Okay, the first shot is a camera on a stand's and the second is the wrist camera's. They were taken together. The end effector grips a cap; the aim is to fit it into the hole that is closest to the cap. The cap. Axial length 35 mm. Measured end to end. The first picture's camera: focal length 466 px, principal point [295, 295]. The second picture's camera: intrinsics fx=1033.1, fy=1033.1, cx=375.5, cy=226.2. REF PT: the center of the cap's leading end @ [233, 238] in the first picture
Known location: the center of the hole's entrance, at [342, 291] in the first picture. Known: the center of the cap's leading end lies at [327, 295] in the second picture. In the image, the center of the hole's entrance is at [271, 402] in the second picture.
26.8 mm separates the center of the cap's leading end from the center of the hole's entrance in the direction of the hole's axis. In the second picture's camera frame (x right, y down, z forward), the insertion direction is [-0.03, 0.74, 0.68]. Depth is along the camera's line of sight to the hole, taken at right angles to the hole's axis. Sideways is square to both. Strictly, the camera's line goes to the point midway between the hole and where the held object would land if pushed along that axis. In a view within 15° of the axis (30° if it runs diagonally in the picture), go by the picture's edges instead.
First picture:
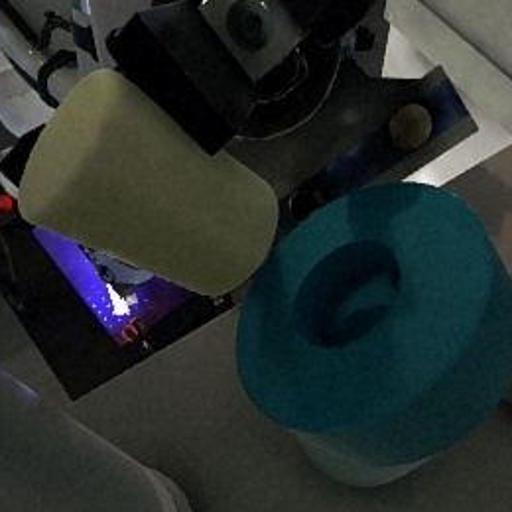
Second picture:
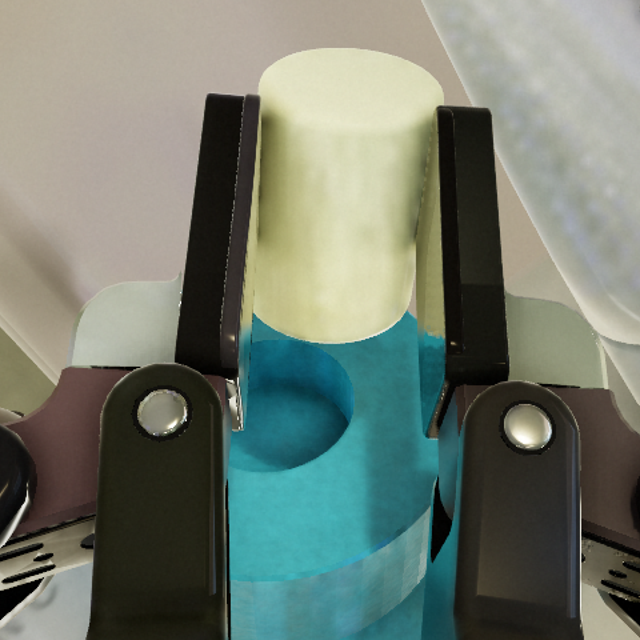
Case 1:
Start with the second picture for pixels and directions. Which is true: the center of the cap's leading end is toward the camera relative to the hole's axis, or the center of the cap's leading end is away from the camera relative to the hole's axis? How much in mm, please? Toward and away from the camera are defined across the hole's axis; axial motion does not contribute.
Toward, 1.4 mm
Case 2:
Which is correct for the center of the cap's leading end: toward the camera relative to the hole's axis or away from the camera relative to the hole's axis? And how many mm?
Toward, 1.4 mm
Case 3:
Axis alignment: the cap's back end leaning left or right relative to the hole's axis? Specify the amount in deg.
Right, 5°
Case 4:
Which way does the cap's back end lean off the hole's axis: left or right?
Right
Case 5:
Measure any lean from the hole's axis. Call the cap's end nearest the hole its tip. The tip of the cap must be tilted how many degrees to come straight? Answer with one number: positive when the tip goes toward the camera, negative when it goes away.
-10°
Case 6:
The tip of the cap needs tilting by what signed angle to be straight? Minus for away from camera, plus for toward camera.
-10°
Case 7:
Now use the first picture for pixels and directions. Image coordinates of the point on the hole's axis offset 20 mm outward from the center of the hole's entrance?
[291, 238]
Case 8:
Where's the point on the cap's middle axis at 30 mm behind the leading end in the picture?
[93, 152]
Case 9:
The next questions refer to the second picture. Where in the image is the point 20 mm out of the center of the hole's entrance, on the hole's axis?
[267, 321]
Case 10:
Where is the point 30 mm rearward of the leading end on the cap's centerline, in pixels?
[344, 114]
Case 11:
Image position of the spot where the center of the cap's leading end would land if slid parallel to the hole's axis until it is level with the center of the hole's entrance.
[327, 406]
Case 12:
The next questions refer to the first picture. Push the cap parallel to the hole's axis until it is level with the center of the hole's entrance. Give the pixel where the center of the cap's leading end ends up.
[308, 306]
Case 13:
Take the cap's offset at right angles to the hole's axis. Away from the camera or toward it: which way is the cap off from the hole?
away
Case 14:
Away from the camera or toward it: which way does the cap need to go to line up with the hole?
toward
